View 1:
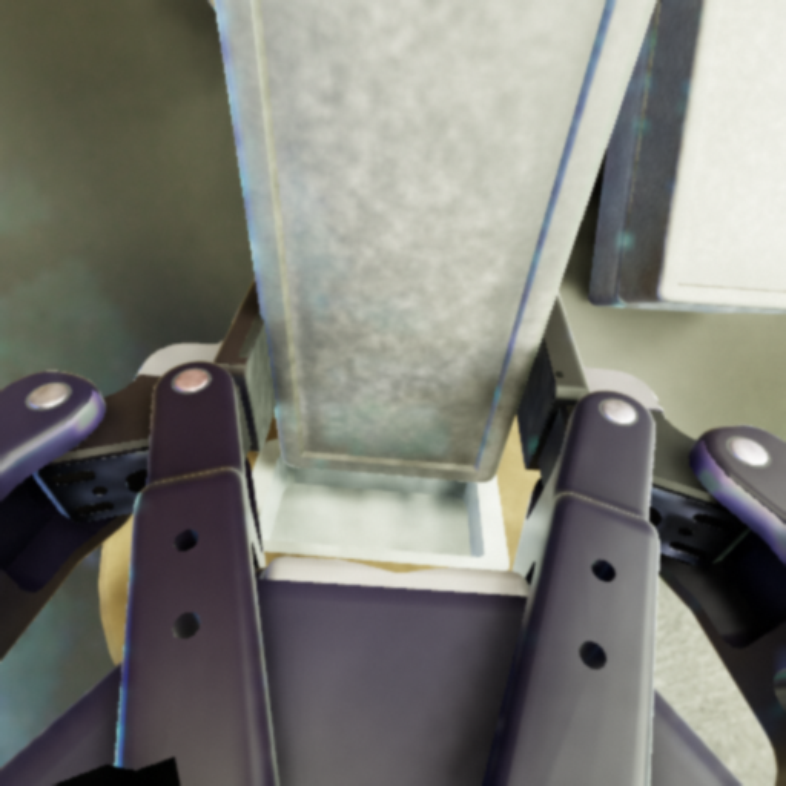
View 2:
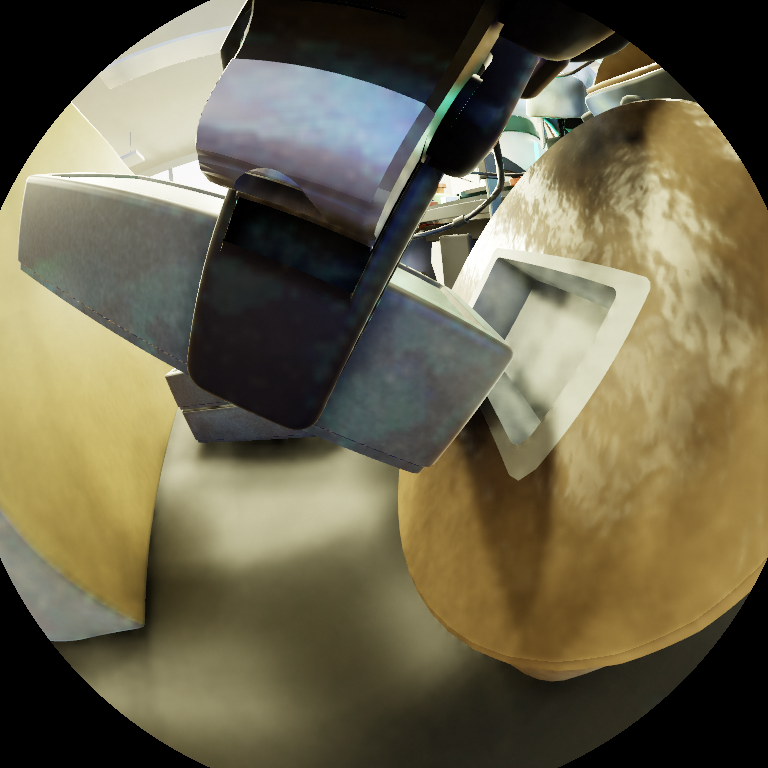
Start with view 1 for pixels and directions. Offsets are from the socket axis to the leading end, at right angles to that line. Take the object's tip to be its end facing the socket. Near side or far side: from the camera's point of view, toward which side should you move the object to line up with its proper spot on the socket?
Near side
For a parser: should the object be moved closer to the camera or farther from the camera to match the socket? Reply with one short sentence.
It should be moved closer to the camera.
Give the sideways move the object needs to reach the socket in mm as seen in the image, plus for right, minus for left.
-3.2 mm
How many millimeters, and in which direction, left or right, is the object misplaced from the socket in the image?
3.2 mm, right
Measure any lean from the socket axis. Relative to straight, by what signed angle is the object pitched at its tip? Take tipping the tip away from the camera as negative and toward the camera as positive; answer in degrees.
-3.9°
